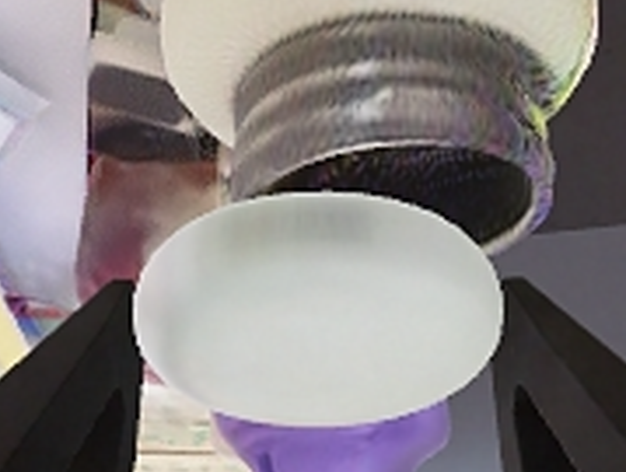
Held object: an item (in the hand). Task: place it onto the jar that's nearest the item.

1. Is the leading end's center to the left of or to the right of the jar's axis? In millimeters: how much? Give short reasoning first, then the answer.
Leading end at (317, 280), jar at (396, 219)
Gap along the axis ≈ 9.6 mm
Pushed straight on, it lands at (316, 219)
Its miss has a component of 79.8 px to the left
Scale that way ≈ 6.73 px/mm
Offset = 79.8 / 6.73 = 11.9 mm
Answer: left, 11.9 mm
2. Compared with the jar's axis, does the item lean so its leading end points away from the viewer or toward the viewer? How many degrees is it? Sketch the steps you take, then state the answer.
If it were straight, the item would be seen about 68° from end-on
It's seen about 59° from end-on
Its rear end leans 68 - 59 = 9° toward the viewer, so its leading end points away from the viewer
Answer: away, 9 deg
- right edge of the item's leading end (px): (477, 270)
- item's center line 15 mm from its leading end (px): (318, 375)
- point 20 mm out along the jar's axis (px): (405, 347)
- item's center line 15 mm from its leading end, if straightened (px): (319, 381)
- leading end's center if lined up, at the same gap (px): (400, 278)
